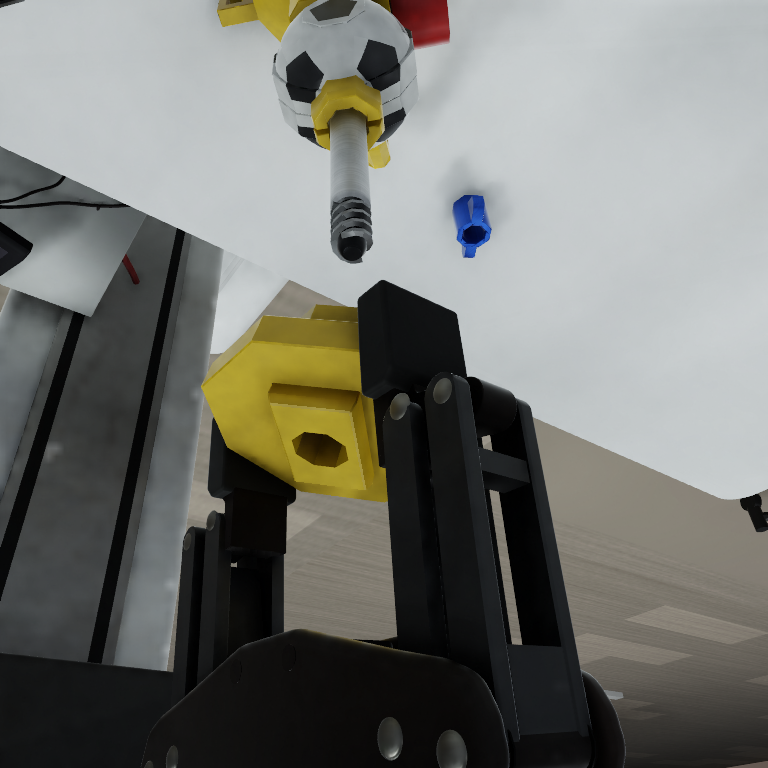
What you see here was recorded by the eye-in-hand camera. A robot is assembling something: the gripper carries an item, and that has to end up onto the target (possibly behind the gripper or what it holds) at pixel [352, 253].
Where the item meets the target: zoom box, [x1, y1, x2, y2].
[180, 240, 490, 550]
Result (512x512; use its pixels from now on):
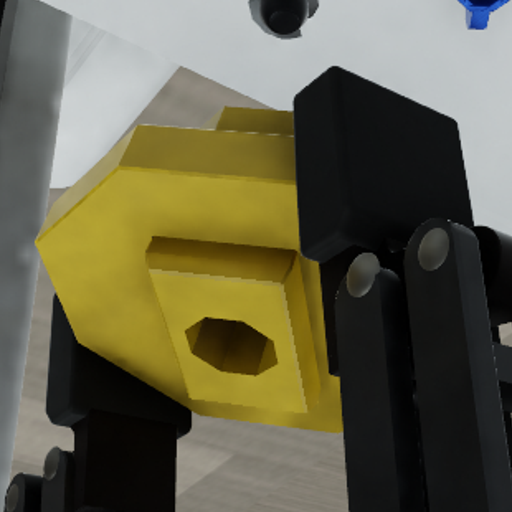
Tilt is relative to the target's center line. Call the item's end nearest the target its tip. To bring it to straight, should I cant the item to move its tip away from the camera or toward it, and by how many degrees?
Tip toward the camera, 4°
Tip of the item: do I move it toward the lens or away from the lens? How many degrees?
Toward the lens, 4°
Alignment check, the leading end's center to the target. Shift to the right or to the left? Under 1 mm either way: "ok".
ok
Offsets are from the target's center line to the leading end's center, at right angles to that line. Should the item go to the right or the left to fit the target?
It should go to the right.
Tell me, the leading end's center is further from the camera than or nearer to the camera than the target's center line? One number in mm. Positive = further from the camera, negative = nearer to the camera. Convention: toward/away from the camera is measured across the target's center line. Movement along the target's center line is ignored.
+6.3
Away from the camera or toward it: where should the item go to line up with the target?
Toward it
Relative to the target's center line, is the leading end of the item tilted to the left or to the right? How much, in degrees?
right, 15°
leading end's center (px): (283, 187)
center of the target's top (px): (284, 22)
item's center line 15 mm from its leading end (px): (255, 273)
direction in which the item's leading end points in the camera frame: [0.20, -0.74, 0.64]
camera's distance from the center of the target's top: 16.0 cm
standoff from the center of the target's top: 25.2 mm
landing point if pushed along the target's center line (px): (280, 55)
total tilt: 15°
